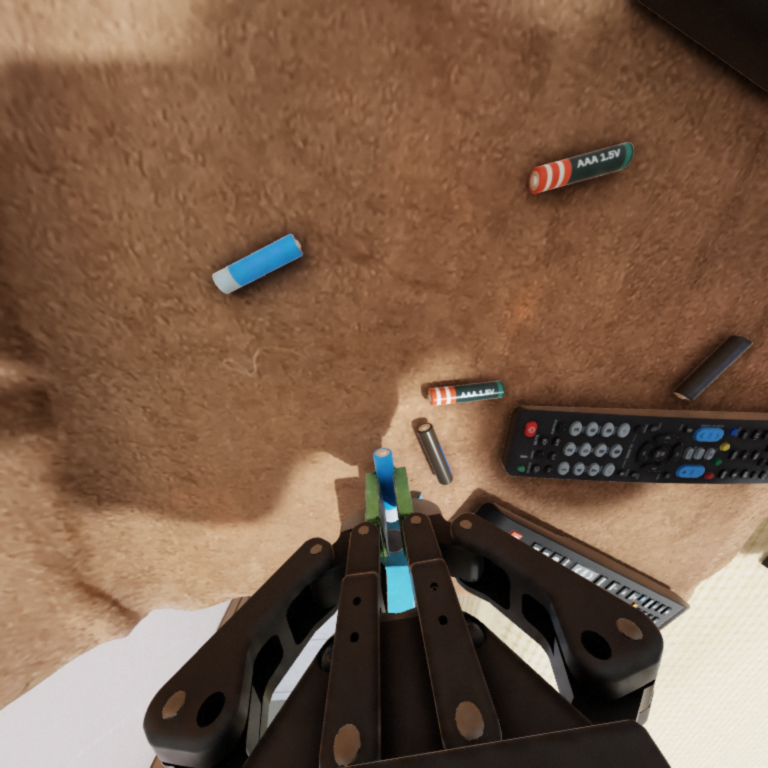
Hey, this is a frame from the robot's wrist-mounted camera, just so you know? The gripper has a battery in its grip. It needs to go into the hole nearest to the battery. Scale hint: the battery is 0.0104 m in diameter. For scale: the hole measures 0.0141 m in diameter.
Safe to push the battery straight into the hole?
Not yet. Tilt the battery's rear end 4 deg to the right, pivoting on its leading end. Shift the battery 9 mm nearer to the camera. Then slide it straight in.

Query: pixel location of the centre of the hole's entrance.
(393, 540)

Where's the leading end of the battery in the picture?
(391, 515)

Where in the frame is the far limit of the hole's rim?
(392, 529)

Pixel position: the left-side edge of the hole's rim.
(380, 541)

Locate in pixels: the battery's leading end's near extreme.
(392, 522)

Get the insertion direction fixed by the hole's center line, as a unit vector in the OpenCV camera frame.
[0.06, 0.94, 0.33]

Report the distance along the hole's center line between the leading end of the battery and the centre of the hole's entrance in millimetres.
9 mm

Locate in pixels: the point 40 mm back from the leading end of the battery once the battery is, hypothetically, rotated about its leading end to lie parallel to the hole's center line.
(388, 458)

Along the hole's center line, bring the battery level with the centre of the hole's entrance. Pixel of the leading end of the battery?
(392, 527)

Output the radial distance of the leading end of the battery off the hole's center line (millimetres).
9 mm
